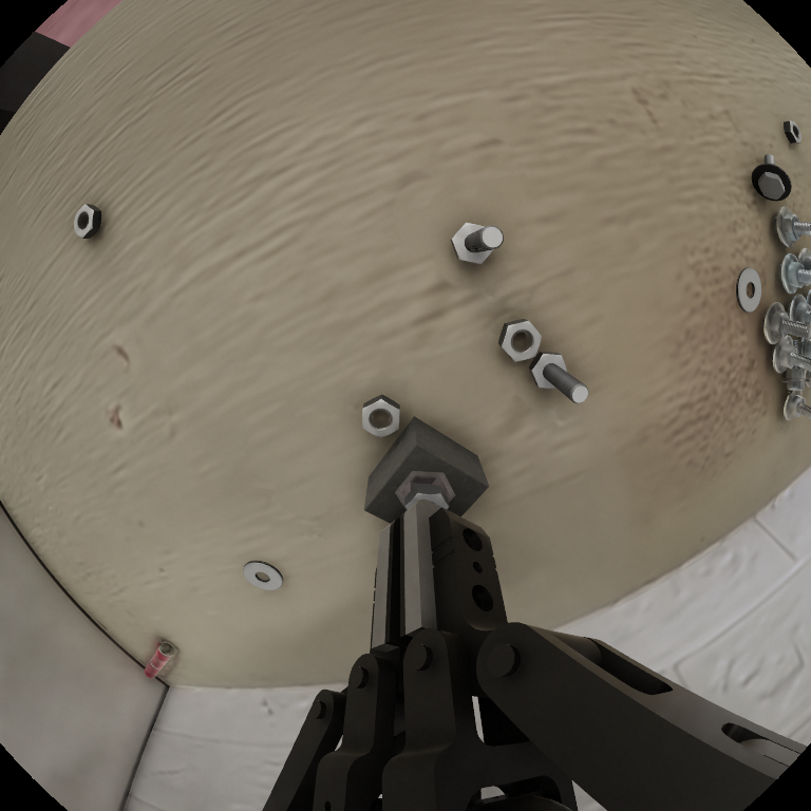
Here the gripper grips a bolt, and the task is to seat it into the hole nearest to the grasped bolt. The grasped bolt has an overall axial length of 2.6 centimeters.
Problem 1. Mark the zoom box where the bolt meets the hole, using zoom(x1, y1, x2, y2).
zoom(370, 450, 480, 560)
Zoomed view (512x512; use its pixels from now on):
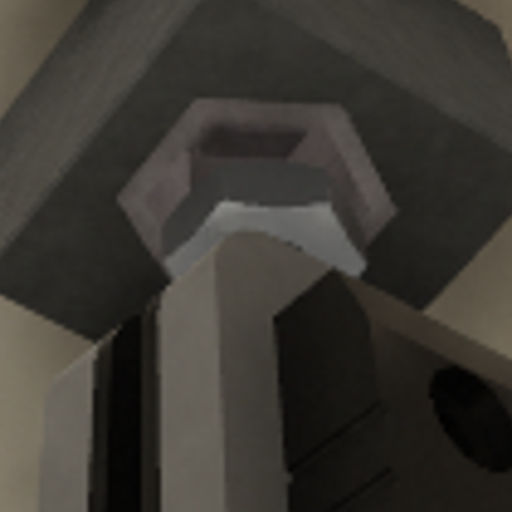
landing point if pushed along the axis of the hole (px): [260, 203]
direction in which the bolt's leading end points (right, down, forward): [-0.02, -0.54, 0.84]
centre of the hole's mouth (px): [258, 205]

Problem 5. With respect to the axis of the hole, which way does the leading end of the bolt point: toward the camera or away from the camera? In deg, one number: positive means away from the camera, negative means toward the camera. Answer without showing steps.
-11

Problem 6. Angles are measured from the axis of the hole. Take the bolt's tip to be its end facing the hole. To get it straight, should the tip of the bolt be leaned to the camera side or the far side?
Lean it 11° to the far side.
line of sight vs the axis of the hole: 36 degrees
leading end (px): [262, 222]
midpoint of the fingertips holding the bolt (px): [276, 449]
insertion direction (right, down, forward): [-0.01, -0.36, 0.93]
